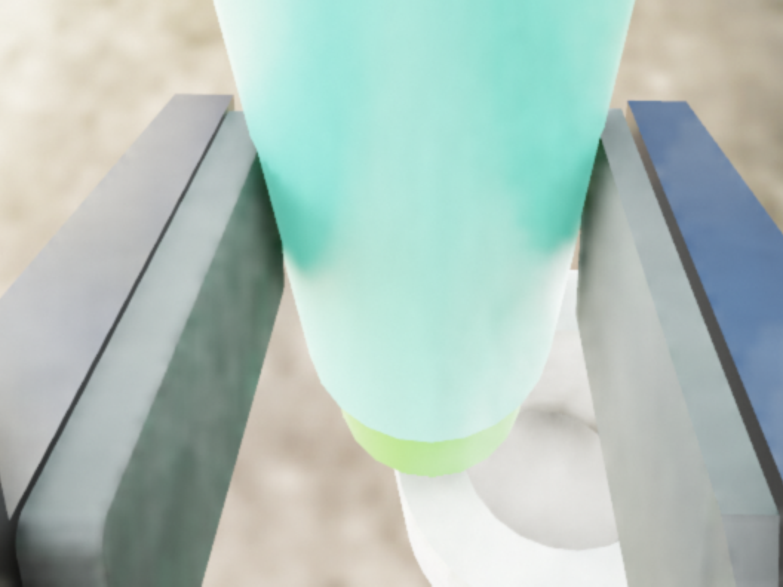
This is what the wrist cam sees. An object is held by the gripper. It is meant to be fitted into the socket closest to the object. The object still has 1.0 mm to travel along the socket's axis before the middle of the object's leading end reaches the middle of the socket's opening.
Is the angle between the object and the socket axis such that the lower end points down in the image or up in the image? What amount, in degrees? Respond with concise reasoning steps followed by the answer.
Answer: Lower end at (430, 390)
50 mm back along its center line: (426, 144)
If it were straight, that would be at (424, 207)
The difference has a component of 64.3 px up in the image
At about 13.08 px/mm, that's 64.3 / 13.08 = 4.9 mm
Its rear end leans asin(4.9 / 50) = 6° that way, so its lower end points down in the image
Final answer: down, 6 degrees
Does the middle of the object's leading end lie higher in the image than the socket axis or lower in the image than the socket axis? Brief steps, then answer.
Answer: Lower end at (430, 390), socket at (570, 436)
Gap along the axis ≈ 1.0 mm
Pushed straight in, it lands at (430, 392)
Its miss has a component of 43.9 px up in the image
Scale that way ≈ 8.97 px/mm
Offset = 43.9 / 8.97 = 4.9 mm
Final answer: higher
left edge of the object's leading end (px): (339, 390)
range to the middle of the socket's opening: 12.3 cm
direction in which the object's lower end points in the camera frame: [0.00, 0.47, 0.88]
